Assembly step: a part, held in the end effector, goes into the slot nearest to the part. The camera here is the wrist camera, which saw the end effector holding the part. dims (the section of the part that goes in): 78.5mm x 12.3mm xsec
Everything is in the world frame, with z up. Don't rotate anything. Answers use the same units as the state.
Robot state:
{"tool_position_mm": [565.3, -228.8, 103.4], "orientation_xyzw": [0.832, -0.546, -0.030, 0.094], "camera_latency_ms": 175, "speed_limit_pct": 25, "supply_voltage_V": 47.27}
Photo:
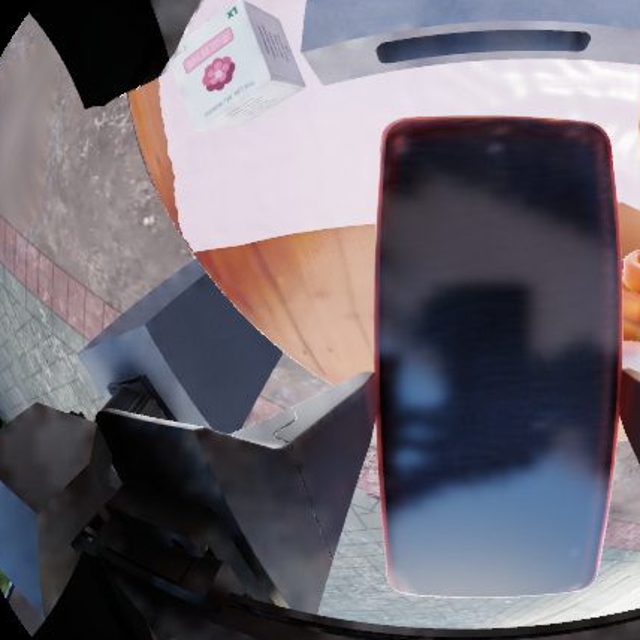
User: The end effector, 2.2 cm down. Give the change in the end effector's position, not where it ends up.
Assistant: [0.0, 0.0, -22.0]
